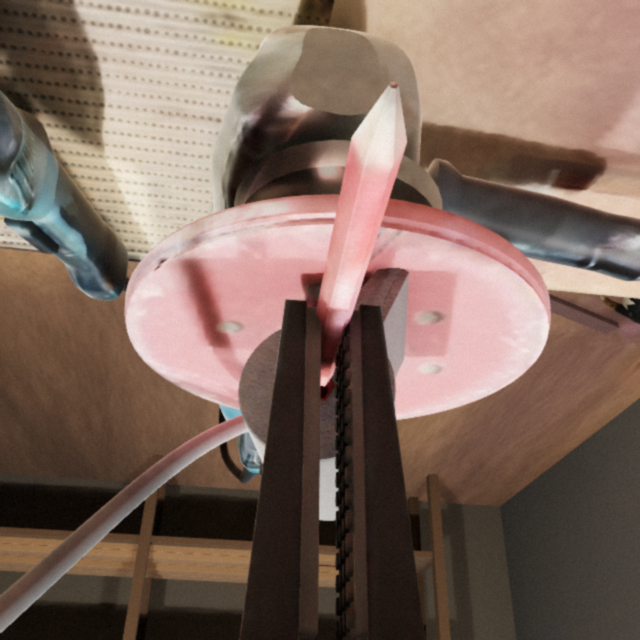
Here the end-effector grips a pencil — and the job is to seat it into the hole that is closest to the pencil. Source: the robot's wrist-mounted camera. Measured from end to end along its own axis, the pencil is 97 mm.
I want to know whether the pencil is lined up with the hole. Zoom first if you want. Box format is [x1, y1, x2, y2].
[250, 290, 400, 440]
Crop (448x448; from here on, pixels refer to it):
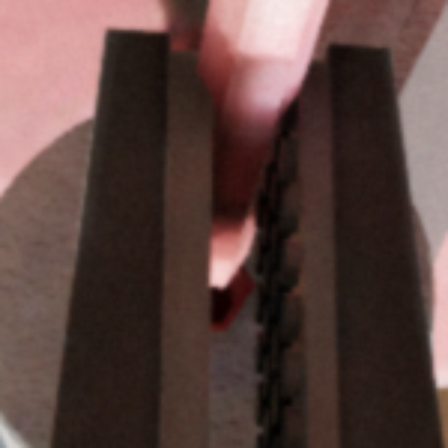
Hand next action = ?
Swing the pencil's rear end 9 deg left and 8 deg away from the camera, pivoting on its leading end. Move the pencil 1.1 mm left and 1.8 mm toward the camera. Then slide it straight in.
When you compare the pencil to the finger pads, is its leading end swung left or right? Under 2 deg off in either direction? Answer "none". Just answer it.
none
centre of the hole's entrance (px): (197,285)
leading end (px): (203,249)
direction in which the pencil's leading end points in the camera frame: [-0.10, 0.43, 0.90]
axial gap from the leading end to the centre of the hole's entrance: 2.7 mm
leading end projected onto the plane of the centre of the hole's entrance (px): (206,264)
